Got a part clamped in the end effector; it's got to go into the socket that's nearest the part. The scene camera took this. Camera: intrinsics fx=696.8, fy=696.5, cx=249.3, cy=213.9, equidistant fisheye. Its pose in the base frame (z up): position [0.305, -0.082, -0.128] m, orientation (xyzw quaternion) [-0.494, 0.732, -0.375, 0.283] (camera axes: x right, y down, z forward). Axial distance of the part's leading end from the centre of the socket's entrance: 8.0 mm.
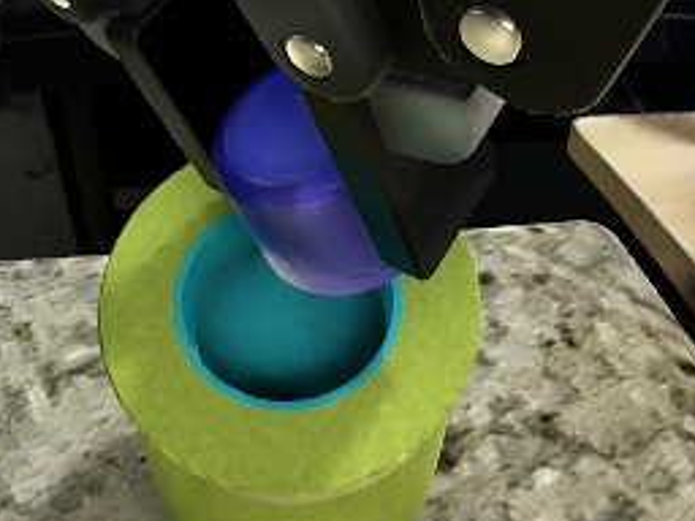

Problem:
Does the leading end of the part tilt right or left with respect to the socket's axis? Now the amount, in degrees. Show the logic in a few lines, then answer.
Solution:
Leading end at (350, 213)
20 mm back along its center line: (311, 129)
If it were straight, that would be at (355, 144)
The difference has a component of 42.3 px left
At about 7.21 px/mm, that's 42.3 / 7.21 = 5.9 mm
Its rear end leans asin(5.9 / 20) = 17° that way, so its leading end points right
Answer: 17 degrees right

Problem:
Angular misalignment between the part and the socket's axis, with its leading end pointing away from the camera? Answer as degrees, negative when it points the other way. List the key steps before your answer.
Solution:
Leading end at (350, 213)
20 mm back along its center line: (311, 129)
If it were straight, that would be at (355, 144)
The difference has a component of 21.2 px farther from the camera
At about 5.96 px/mm, that's 21.2 / 5.96 = 3.6 mm
Its rear end leans asin(3.6 / 20) = 10° that way, so its leading end points closer to the camera
Answer: -10

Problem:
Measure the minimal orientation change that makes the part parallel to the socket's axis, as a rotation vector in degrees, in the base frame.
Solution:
[10, -16, 8]

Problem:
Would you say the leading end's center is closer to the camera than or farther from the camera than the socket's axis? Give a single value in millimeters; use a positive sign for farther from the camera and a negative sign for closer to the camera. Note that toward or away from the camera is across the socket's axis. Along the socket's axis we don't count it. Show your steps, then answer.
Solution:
Leading end at (350, 213), socket at (286, 297)
Gap along the axis ≈ 8.0 mm
Pushed straight in, it lands at (349, 235)
Its miss has a component of 60.3 px farther from the camera
Scale that way ≈ 5.44 px/mm
Offset = 60.3 / 5.44 = 11.1 mm
Answer: +11.1

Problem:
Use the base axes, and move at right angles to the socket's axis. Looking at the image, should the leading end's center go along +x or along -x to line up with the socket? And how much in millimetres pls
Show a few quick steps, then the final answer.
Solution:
Move right ≈ -10.7 mm, along [-0.42, -0.91, 0.03]
Move farther from the camera ≈ -11.1 mm, along [0.81, -0.35, 0.47]
x: -10.7 × -0.42 + -11.1 × 0.81 = -4.5 mm
Answer: 4.5 mm -x

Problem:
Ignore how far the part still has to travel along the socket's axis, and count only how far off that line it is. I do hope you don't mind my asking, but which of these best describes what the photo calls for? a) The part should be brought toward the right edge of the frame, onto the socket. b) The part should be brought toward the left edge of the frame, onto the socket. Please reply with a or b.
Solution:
b

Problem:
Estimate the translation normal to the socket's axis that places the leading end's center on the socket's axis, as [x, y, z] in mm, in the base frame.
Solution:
[-4.5, 13.6, -5.5]

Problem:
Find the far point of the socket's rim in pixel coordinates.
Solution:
(287, 203)

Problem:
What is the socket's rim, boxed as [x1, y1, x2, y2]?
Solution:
[182, 203, 393, 400]

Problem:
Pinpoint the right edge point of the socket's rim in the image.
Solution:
(393, 294)

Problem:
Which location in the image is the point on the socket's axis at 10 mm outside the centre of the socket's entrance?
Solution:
(283, 273)

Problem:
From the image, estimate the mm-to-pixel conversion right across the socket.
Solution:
6.1

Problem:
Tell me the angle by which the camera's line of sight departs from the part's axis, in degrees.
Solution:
41

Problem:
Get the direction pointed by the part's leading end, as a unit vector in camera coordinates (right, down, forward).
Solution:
[0.38, 0.59, 0.71]
